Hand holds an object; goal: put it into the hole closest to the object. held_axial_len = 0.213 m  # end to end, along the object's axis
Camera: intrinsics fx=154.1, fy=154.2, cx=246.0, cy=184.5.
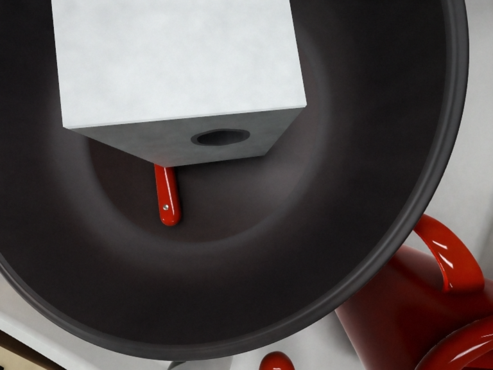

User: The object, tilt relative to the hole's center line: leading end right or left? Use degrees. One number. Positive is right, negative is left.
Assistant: 0
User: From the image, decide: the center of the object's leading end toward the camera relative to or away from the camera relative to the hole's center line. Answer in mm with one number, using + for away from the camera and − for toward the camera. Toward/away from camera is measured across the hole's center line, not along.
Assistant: -2
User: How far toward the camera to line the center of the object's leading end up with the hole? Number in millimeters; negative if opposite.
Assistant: -2
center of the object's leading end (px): [274, 356]
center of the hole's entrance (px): [221, 138]
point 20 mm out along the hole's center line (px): [226, 177]
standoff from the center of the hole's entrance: 105 mm
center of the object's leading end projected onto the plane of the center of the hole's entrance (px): [241, 134]
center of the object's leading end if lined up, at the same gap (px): [251, 356]
